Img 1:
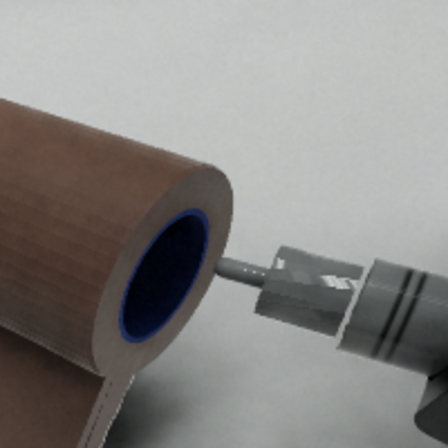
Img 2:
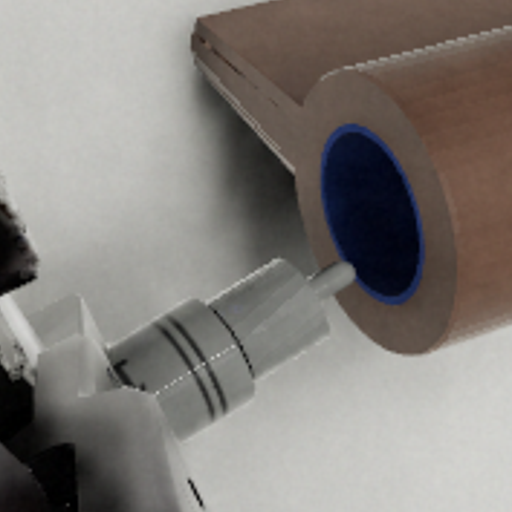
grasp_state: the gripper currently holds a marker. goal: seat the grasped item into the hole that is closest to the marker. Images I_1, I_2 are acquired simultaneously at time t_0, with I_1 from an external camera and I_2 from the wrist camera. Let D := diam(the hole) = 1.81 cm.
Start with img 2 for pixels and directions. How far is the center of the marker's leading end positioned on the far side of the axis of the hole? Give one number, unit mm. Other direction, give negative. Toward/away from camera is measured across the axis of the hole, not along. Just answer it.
0

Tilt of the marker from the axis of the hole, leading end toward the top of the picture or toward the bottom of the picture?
up

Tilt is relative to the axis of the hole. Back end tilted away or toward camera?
away

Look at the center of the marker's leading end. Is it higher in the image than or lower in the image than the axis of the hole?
lower

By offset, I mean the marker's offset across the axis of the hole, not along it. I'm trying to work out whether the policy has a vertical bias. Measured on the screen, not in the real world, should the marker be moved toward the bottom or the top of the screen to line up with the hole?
Top

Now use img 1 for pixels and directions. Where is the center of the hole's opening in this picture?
[165, 277]

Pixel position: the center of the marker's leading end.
[213, 264]

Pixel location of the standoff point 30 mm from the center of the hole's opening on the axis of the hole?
[406, 378]

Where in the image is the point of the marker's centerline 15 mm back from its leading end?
[340, 300]

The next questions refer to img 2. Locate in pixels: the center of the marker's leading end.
[353, 266]

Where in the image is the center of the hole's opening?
[369, 214]

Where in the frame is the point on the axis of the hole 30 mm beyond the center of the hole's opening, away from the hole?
[115, 290]

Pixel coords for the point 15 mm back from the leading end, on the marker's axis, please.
[235, 339]

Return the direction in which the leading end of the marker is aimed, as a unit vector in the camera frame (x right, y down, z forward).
[0.83, -0.47, 0.30]

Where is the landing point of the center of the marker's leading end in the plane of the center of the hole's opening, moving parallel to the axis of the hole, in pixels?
[384, 257]

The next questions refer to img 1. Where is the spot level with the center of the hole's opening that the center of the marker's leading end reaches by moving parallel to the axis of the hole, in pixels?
[186, 254]
